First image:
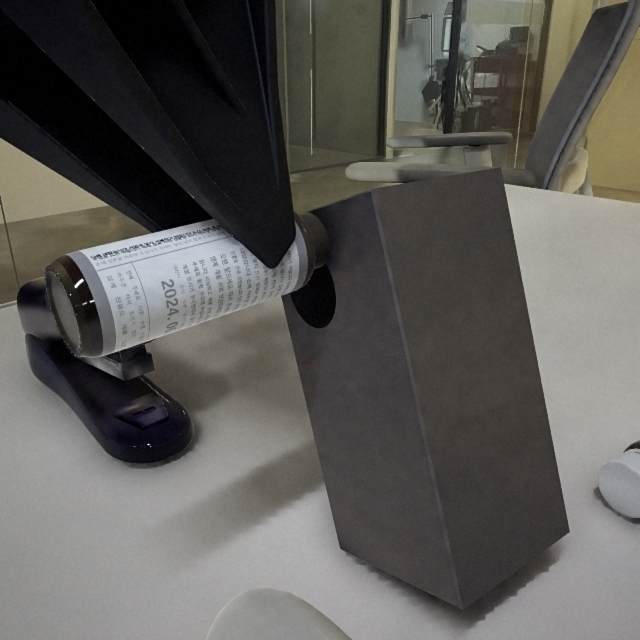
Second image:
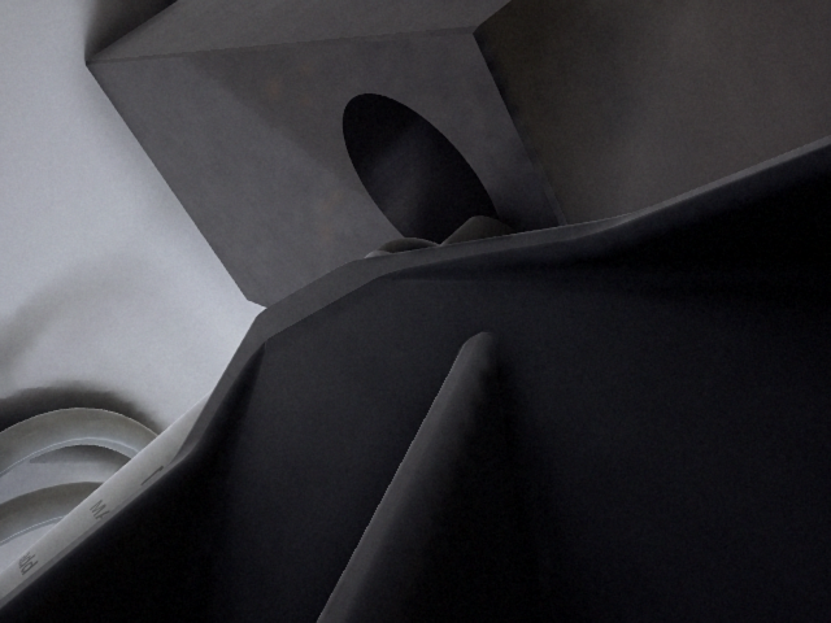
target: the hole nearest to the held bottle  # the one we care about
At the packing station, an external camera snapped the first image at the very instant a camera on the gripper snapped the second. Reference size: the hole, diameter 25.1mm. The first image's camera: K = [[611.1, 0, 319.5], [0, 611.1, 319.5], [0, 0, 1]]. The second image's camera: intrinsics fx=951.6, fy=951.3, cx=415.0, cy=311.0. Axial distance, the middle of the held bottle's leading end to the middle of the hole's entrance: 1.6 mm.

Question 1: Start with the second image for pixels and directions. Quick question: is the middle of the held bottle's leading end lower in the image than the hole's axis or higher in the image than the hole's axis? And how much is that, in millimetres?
Lower, 14 mm
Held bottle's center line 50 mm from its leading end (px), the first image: [147, 287]
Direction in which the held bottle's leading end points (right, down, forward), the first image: [0.77, -0.30, 0.56]
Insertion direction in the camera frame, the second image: [0.69, -0.63, 0.35]
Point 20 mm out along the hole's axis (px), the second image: [288, 301]
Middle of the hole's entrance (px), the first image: [310, 287]
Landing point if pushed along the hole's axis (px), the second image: [529, 266]
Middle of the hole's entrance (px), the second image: [420, 190]
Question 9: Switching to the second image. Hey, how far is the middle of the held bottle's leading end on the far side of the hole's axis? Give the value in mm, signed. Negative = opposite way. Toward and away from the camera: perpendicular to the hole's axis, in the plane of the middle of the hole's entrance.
-8
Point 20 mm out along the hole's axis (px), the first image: [252, 303]
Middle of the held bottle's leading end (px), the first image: [311, 240]
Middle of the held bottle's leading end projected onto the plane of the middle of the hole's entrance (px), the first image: [315, 239]
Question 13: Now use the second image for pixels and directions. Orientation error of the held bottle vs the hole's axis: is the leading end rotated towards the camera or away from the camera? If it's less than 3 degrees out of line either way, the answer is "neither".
Towards
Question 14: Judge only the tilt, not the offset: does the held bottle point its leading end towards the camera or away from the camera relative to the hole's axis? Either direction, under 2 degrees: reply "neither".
Towards
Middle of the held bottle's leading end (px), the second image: [519, 276]
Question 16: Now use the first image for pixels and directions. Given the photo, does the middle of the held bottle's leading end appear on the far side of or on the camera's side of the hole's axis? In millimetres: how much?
Camera's side, 9 mm
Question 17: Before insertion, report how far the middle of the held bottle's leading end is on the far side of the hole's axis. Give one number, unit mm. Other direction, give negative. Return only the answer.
-9
